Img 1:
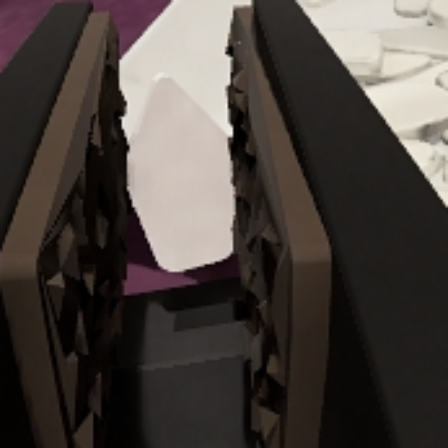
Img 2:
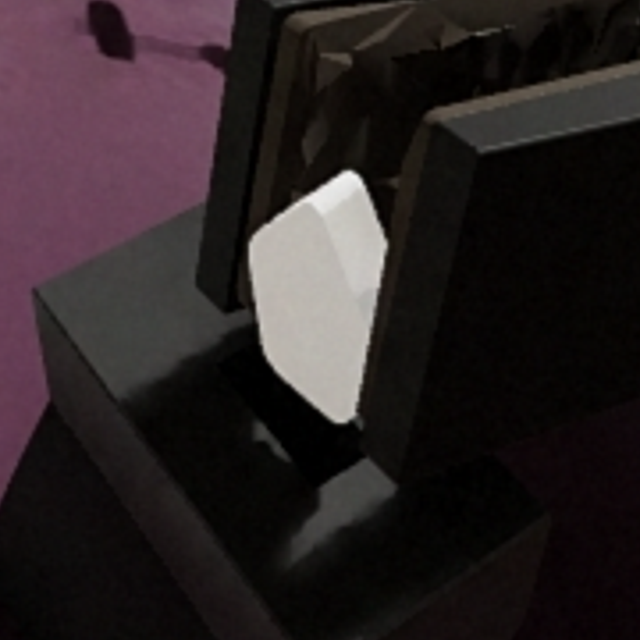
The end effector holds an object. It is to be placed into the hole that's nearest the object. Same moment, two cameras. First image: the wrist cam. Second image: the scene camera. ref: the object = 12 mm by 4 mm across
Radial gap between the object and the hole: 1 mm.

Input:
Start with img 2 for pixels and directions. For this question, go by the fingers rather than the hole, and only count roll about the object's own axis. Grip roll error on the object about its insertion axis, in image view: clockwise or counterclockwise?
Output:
counterclockwise
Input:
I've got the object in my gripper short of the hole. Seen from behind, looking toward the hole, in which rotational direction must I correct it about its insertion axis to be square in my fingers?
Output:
Clockwise
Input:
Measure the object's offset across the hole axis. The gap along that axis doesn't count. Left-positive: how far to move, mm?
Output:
2.2 mm
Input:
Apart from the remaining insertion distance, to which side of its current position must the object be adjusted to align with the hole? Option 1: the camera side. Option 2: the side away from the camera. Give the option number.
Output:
2
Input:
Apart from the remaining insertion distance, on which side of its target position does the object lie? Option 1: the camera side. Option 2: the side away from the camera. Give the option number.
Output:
1
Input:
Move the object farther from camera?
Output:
Yes
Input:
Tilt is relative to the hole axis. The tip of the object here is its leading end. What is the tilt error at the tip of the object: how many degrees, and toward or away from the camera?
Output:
2° toward the camera
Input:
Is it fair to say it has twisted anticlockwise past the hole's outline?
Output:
Yes
